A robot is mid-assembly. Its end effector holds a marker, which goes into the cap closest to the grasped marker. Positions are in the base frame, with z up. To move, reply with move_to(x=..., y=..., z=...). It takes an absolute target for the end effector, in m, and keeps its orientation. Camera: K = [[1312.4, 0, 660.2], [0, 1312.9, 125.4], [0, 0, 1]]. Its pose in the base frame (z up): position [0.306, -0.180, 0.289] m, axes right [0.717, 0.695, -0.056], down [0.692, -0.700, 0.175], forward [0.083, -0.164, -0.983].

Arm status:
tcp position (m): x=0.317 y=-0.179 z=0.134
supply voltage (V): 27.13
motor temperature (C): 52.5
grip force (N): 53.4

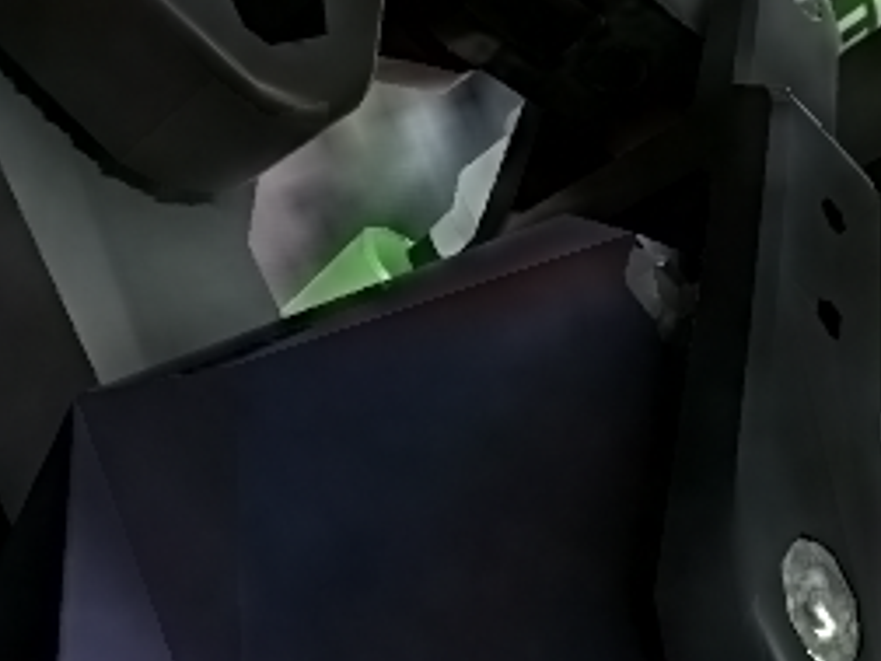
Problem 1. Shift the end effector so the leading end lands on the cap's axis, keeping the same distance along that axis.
move_to(x=0.318, y=-0.179, z=0.129)
